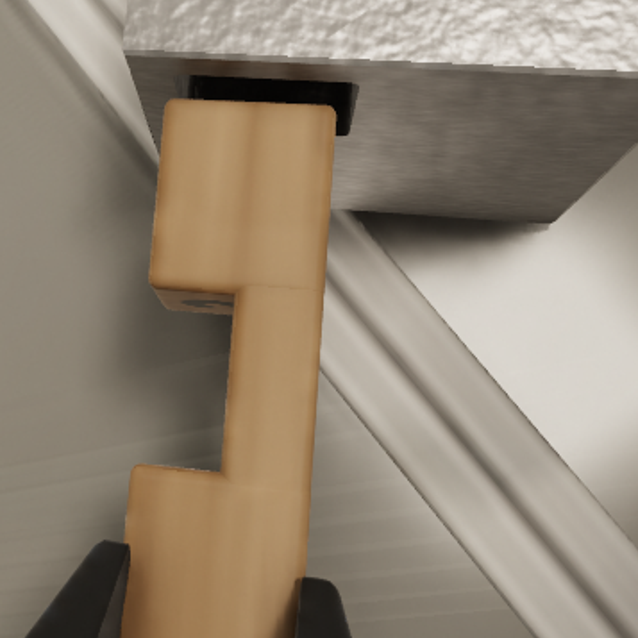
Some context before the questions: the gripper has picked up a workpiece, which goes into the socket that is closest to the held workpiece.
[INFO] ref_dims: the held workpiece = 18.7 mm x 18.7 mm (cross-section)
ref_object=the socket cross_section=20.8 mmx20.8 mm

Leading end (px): (251, 123)
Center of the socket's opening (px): (265, 107)
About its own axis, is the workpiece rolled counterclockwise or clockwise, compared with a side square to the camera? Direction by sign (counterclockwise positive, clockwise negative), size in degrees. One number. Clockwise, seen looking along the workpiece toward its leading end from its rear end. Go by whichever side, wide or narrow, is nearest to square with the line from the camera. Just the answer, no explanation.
2
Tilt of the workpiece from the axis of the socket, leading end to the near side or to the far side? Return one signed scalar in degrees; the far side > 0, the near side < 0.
0
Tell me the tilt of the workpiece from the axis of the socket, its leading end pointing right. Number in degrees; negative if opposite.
-1
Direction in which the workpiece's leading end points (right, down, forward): [0.11, -0.98, 0.18]
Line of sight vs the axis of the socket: 72°
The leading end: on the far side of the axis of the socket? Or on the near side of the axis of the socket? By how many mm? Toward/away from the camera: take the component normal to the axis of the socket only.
Near side, 4.4 mm
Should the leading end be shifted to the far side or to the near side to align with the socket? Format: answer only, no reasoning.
Far side
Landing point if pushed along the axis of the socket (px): (253, 94)
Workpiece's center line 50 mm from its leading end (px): (216, 561)
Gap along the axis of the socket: 3.6 mm
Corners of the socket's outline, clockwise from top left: (172, 74), (360, 83), (348, 136), (185, 127)
